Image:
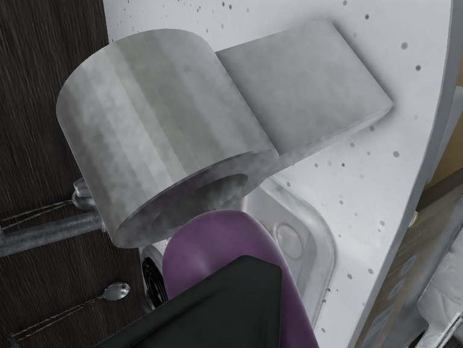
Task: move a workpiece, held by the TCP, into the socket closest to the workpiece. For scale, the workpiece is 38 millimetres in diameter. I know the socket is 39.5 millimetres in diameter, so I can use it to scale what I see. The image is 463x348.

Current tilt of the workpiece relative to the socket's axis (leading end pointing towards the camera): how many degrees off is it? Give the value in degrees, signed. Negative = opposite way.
-1
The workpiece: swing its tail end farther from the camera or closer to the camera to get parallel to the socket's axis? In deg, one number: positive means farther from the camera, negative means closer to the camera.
1
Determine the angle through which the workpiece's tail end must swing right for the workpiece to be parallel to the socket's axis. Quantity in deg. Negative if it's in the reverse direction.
2
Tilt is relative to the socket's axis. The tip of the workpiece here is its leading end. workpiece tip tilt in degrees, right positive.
2
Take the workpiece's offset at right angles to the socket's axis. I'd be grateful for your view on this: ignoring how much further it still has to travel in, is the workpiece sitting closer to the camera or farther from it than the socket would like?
closer
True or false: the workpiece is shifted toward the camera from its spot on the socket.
True
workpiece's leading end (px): (197,215)
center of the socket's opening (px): (201,203)
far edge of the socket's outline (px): (206,213)
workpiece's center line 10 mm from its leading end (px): (210,242)
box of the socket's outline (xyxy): [151, 173, 248, 231]
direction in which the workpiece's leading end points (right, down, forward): [-0.45, -0.85, 0.29]
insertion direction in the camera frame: [-0.48, -0.83, 0.27]
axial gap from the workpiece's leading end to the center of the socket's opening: 5.4 mm
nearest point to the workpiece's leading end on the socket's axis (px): (208,216)
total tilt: 3°
